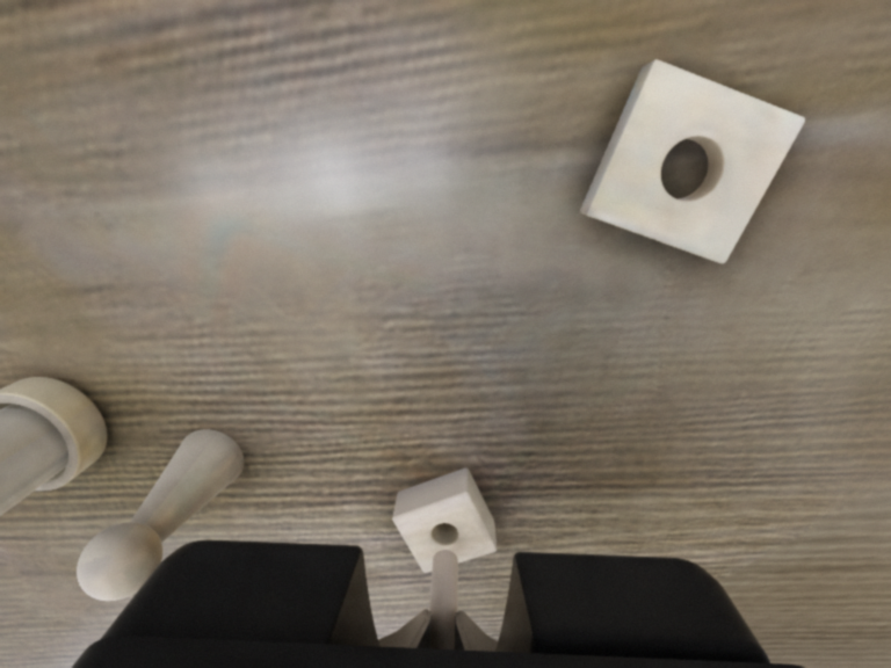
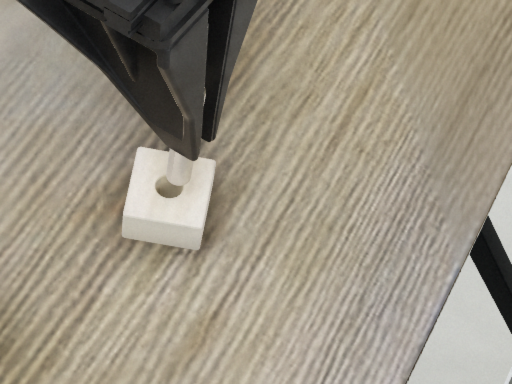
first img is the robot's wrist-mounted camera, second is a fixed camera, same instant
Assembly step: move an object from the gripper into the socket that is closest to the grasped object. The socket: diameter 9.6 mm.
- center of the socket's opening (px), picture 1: (444, 534)
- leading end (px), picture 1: (445, 558)
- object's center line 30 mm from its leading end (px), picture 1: (441, 642)
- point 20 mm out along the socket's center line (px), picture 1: (442, 580)
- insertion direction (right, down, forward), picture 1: [0.04, -0.33, 0.94]
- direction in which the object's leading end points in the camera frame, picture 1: [0.04, -0.35, 0.94]
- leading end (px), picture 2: (178, 176)
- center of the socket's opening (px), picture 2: (169, 185)
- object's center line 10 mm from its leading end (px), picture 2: (180, 159)
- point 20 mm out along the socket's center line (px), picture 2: (172, 152)
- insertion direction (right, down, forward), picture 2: [-0.11, 0.56, 0.82]
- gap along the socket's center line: 8.0 mm
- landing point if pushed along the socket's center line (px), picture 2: (177, 188)
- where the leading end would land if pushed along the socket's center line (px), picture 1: (446, 541)

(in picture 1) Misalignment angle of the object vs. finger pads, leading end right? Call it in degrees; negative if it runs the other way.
0

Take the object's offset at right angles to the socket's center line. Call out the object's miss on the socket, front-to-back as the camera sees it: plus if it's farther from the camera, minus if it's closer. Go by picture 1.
+3.0 mm

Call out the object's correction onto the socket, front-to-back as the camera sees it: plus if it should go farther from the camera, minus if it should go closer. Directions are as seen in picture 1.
-3.0 mm

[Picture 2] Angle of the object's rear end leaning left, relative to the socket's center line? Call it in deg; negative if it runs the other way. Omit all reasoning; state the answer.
-1
